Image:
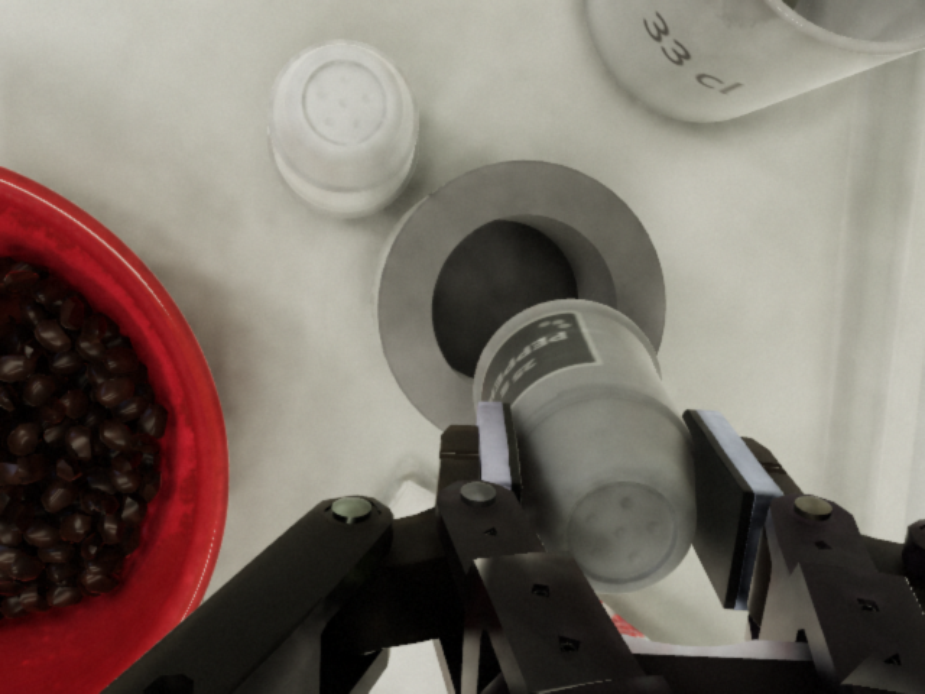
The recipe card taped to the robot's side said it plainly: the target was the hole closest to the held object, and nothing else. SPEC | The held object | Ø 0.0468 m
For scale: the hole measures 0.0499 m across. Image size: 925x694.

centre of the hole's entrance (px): (525, 310)
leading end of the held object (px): (566, 389)
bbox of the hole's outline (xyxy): [432, 215, 616, 402]
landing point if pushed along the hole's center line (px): (551, 380)
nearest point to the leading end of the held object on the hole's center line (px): (538, 314)
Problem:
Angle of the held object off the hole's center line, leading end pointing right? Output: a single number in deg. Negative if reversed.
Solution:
7
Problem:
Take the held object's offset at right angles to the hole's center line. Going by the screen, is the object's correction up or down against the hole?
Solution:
The correction is up on the screen.
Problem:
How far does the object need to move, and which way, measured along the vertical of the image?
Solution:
18.8 mm toward the top
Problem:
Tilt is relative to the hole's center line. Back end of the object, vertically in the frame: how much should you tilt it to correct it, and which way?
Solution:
10°, up
